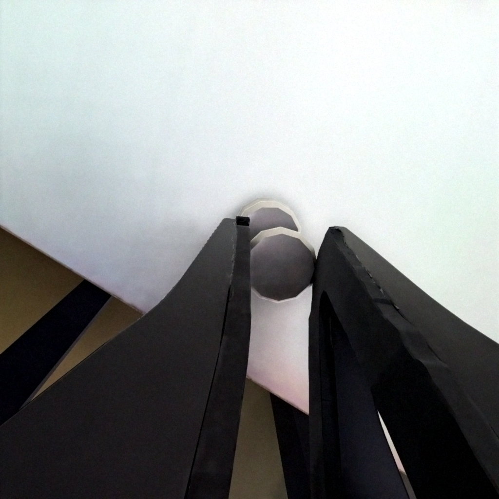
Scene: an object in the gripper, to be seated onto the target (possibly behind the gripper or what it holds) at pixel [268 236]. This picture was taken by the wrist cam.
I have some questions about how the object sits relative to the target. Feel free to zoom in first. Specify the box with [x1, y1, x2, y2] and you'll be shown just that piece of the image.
[200, 190, 380, 370]
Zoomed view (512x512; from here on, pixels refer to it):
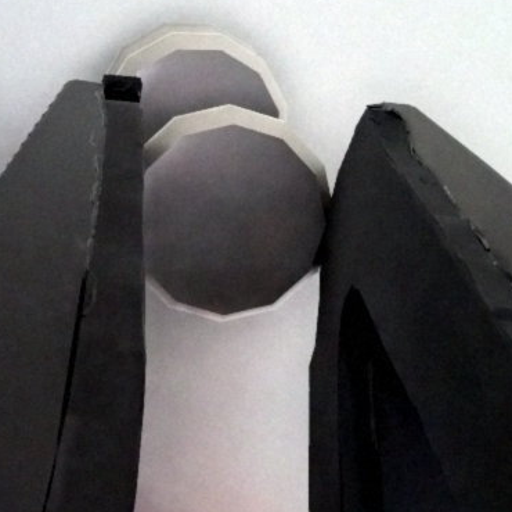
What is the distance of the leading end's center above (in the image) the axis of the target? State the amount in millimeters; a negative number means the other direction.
-4
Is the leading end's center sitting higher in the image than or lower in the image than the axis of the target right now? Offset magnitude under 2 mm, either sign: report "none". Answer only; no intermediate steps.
Lower
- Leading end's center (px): (222, 207)
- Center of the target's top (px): (196, 132)
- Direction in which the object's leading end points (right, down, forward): [-0.03, -0.18, 0.98]
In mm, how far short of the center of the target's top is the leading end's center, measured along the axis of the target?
Unclear when looking along the axis: about 6 to 17 mm. A side view would help.
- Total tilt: 4°
